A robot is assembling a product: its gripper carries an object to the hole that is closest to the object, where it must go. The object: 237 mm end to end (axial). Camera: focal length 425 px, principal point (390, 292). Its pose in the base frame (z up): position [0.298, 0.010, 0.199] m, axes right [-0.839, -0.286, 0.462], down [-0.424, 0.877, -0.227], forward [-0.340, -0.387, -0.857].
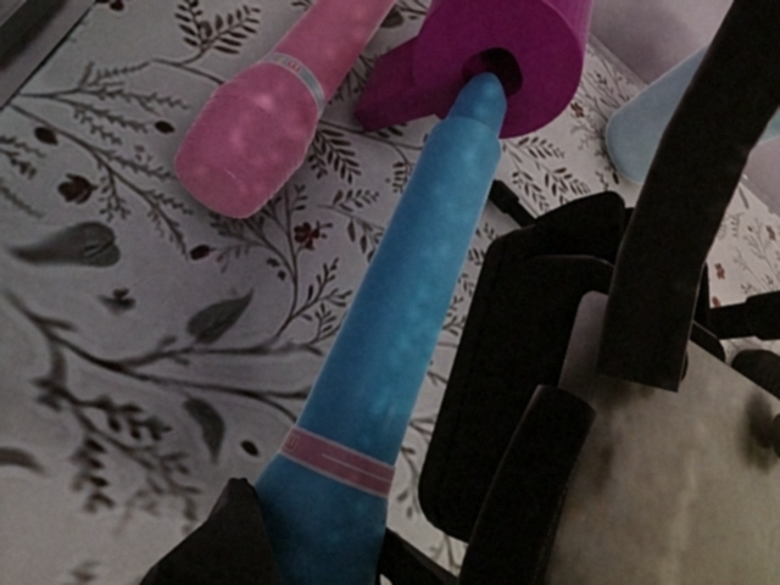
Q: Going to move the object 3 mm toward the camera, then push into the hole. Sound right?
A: Not yet. Swing the object's rear end 4 deg right, pivoting on its leading end. Then make that move, and guide it straight in.

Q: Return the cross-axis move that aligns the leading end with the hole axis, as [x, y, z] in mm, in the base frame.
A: [1.1, 0.0, 2.6]

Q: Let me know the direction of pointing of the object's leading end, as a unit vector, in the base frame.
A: [-0.06, -1.00, 0.06]

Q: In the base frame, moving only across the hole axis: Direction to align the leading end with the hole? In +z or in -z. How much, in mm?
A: +z, 3 mm

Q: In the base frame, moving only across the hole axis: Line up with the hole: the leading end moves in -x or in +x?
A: +x

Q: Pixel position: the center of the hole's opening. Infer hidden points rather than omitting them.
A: (491, 76)

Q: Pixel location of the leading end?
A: (488, 88)

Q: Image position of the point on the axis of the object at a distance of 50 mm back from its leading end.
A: (454, 171)

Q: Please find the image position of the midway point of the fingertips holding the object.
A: (299, 518)

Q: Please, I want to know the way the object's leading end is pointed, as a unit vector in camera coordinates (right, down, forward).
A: [0.36, -0.86, 0.35]

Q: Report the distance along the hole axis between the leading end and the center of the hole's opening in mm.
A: 4 mm

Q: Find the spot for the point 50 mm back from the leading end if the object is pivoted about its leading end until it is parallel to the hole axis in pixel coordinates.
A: (464, 171)

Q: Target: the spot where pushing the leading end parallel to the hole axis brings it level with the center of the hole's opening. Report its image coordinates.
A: (489, 81)

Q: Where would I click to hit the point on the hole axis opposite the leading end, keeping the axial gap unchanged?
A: (489, 83)
